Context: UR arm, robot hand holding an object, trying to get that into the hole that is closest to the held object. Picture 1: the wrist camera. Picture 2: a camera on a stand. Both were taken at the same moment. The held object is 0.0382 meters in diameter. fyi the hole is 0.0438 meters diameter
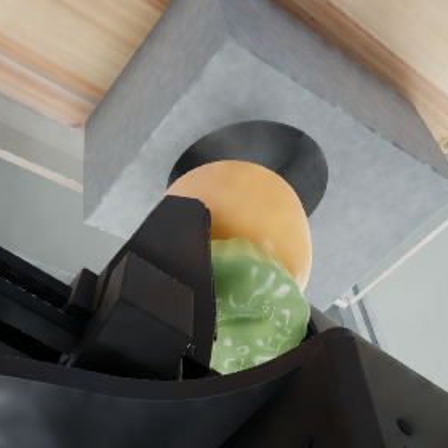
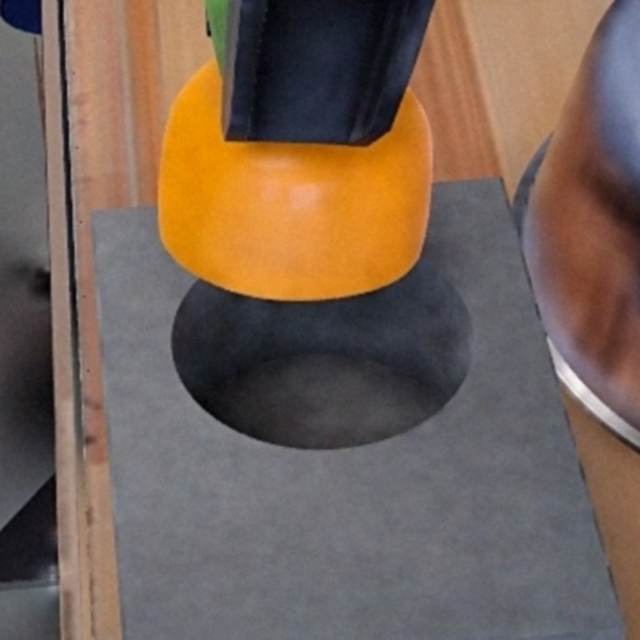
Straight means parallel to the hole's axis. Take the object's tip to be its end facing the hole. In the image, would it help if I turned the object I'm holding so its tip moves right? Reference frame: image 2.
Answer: Yes
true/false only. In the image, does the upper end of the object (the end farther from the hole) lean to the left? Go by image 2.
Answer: false
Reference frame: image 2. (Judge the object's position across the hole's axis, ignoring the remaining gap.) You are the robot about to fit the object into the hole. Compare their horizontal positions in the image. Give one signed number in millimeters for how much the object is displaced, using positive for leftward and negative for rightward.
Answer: +4.7 mm
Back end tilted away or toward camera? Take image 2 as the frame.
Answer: away
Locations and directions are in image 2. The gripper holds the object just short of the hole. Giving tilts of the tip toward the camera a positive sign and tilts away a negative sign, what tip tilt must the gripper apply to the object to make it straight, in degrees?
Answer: -16°
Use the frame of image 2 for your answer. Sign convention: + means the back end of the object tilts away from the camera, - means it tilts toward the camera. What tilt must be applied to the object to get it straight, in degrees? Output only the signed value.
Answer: -16
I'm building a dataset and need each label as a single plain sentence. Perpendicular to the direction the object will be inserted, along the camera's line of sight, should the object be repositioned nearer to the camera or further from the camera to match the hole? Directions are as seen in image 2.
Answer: It should be repositioned nearer to the camera.
